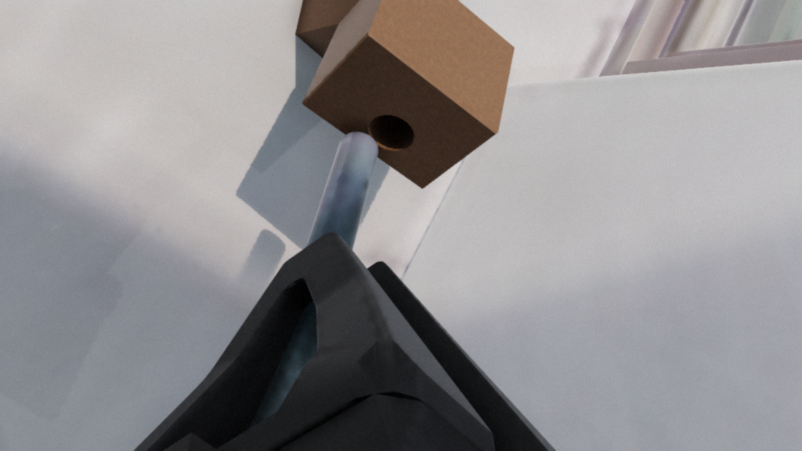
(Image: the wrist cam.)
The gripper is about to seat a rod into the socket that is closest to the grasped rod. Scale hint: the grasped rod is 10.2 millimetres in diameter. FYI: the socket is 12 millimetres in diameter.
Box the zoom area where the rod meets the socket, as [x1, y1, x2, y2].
[260, 90, 430, 260]
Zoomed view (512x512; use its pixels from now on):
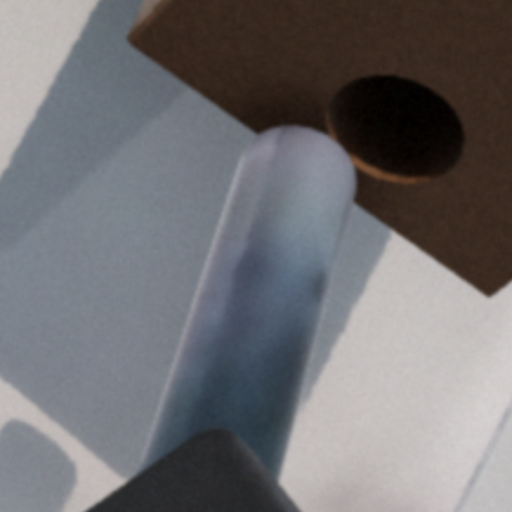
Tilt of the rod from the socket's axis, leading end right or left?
Left
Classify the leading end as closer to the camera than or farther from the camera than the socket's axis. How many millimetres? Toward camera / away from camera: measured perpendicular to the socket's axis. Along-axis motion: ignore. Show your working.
Leading end at [300, 167], socket at [395, 130]
Gap along the axis ≈ 2.4 mm
Pushed straight in, it lands at [307, 149]
Its miss has a component of 47.7 px farther from the camera
Scale that way ≈ 8.39 px/mm
Offset = 47.7 / 8.39 = 5.7 mm
So: Farther, 5.7 mm
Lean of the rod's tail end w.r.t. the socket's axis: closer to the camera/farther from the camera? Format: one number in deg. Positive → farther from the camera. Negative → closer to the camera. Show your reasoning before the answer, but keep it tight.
If it were straight, the rod would be seen about 45° from end-on
It's seen about 40° from end-on
Its tail end leans 45 - 40 = 5° closer to the camera, so its leading end points farther from the camera
So: -5
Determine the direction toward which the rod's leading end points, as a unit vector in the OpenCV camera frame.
[0.14, -0.69, 0.71]
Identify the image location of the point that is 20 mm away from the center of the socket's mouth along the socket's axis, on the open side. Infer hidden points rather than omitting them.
[340, 296]
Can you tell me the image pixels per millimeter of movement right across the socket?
11.8
